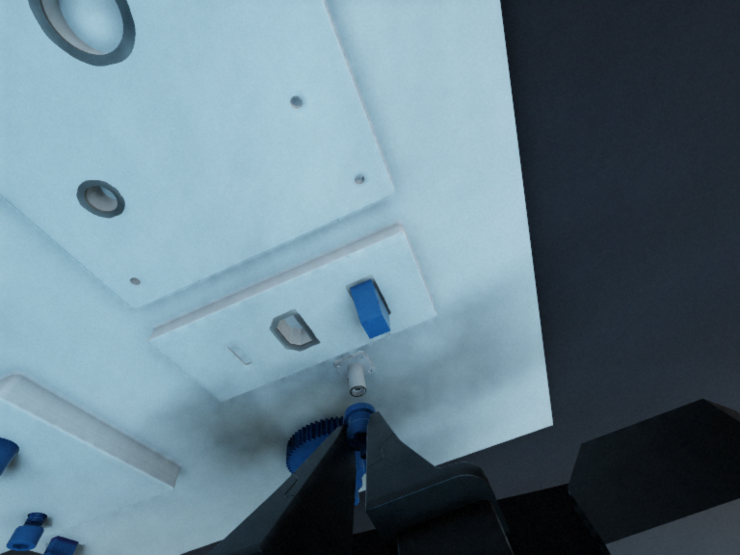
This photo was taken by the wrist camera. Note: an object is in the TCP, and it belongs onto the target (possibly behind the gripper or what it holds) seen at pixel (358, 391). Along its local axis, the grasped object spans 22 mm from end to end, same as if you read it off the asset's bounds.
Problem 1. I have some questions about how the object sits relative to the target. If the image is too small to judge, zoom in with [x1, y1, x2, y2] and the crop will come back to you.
[280, 360, 420, 500]
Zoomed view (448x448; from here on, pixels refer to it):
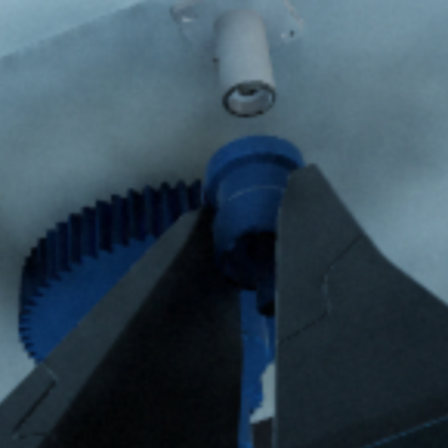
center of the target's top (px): (249, 101)
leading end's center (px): (254, 168)
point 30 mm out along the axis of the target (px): (276, 291)
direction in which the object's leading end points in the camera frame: [-0.12, -0.46, 0.88]
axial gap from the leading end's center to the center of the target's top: 11.9 mm
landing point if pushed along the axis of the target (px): (245, 100)
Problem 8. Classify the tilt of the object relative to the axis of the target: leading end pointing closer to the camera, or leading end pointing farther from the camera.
farther
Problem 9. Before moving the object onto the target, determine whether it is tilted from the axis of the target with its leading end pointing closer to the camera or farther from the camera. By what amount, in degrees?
farther, 8°
